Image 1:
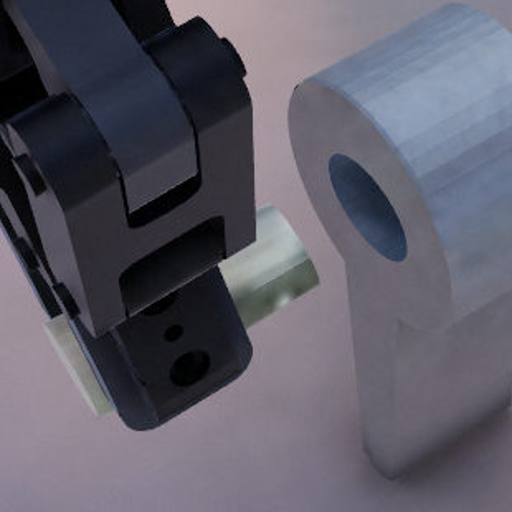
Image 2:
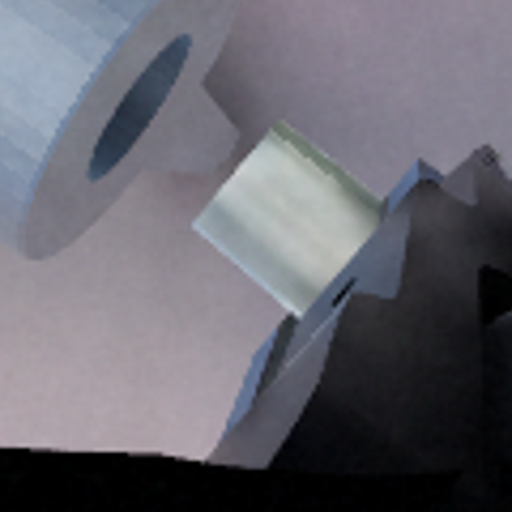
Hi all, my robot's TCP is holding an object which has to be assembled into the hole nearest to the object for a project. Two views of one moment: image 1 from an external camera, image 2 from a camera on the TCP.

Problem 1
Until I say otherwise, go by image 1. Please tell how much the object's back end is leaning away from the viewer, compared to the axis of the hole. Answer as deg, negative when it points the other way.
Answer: 10
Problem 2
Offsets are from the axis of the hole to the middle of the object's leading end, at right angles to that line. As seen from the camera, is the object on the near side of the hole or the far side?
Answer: near
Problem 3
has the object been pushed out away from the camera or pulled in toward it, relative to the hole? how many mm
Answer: pulled in toward the camera, 1.6 mm
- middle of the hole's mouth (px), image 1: (367, 208)
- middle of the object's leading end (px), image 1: (293, 244)
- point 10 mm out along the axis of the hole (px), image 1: (315, 237)
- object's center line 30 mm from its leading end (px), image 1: (123, 341)
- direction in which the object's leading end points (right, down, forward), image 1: [0.85, -0.49, 0.21]
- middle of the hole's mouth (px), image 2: (139, 108)
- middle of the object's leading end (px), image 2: (235, 171)
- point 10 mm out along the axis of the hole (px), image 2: (207, 155)
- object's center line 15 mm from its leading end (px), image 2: (335, 255)
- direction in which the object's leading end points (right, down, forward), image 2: [-0.76, -0.64, -0.10]
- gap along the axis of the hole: 0.0142 m
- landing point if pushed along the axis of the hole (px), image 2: (137, 104)
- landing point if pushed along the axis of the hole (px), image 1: (368, 202)
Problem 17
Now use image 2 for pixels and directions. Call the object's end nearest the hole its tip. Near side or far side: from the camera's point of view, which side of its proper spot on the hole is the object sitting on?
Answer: Near side
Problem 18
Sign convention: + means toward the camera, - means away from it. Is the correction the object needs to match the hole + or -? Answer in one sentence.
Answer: The correction is -.
